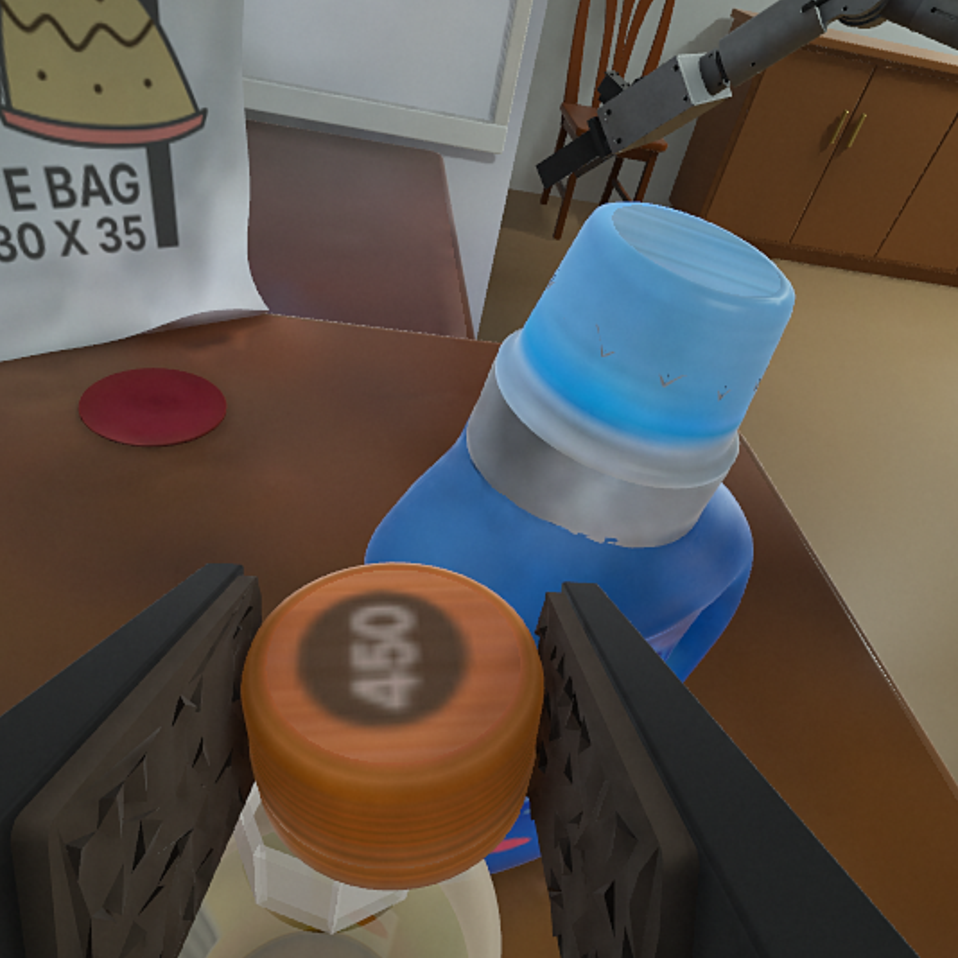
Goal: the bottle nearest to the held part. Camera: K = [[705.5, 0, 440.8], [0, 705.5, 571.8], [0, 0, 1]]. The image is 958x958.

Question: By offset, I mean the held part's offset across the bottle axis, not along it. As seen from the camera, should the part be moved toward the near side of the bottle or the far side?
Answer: near
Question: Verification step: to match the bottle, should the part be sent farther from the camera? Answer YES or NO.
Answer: NO
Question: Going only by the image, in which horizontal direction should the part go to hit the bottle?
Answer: Leftward
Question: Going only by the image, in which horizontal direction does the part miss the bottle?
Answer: Rightward
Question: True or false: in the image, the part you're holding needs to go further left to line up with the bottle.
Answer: True
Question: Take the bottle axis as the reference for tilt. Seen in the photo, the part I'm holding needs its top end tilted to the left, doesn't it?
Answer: No
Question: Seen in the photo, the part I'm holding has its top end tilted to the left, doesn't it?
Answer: Yes
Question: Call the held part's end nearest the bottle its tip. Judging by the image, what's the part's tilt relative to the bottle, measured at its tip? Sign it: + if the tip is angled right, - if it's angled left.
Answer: 7.2°
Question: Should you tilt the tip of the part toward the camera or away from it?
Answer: away
